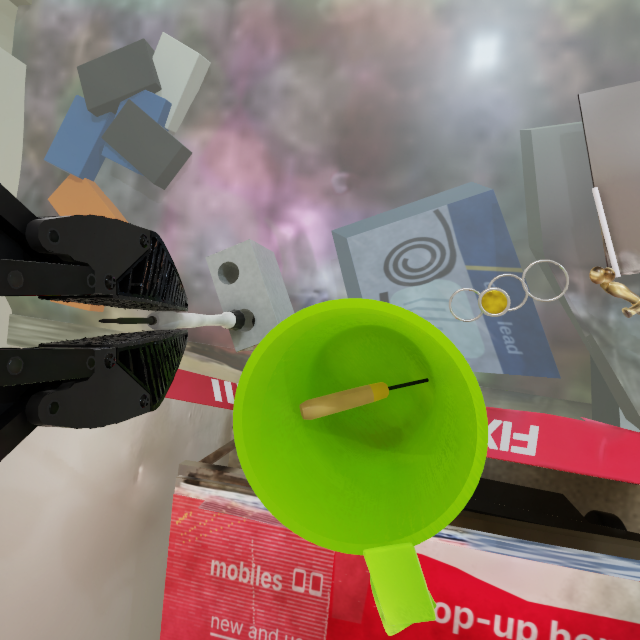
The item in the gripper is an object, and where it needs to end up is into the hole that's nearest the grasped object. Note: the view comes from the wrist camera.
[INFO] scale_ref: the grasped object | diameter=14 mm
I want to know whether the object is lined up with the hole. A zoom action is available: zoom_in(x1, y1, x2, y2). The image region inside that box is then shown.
zoom_in(170, 290, 270, 390)
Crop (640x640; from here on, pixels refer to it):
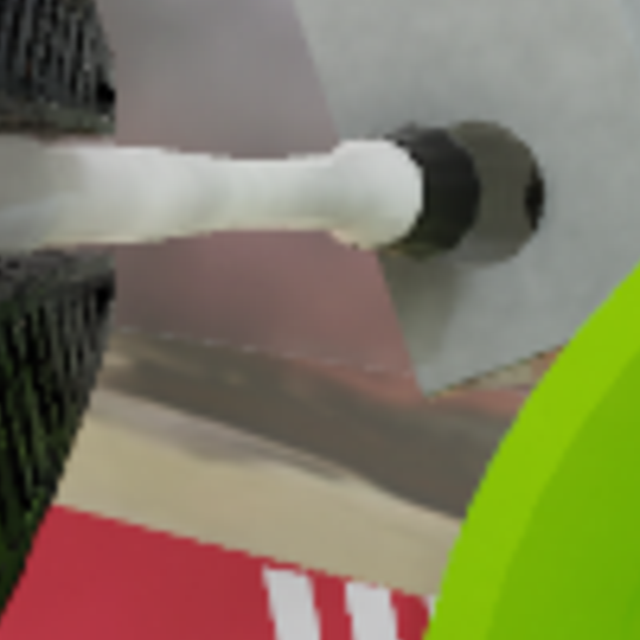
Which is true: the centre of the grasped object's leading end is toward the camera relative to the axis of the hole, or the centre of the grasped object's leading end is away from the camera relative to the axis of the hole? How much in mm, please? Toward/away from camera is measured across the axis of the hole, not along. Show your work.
Leading end at (421,192), hole at (473,195)
Gap along the axis ≈ 3.3 mm
Pushed straight in, it lands at (433,193)
Its miss has a component of 40.2 px away from the camera
Scale that way ≈ 8.96 px/mm
Offset = 40.2 / 8.96 = 4.5 mm
So: Away, 4.5 mm
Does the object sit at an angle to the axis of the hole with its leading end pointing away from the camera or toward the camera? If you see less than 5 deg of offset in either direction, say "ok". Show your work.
If it were straight, the object would be seen about 23° from end-on
It's seen about 22° from end-on
Its back end leans 23 - 22 = 1° toward the camera, so its leading end points away from the camera
So: ok
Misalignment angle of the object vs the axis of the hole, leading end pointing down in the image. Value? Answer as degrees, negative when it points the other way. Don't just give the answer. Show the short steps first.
Leading end at (421,192)
50 mm back along its center line: (197,194)
If it were straight, that would be at (187,184)
The difference has a component of 9.7 px down in the image
At about 11.69 px/mm, that's 9.7 / 11.69 = 0.8 mm
Its back end leans asin(0.8 / 50) = 1° that way, so its leading end points up in the image
So: -1
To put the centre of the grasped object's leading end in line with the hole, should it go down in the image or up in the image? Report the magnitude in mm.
Down, 0.1 mm
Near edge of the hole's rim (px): (545,197)
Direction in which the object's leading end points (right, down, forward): [0.18, 0.00, 0.98]
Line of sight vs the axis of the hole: 22 deg
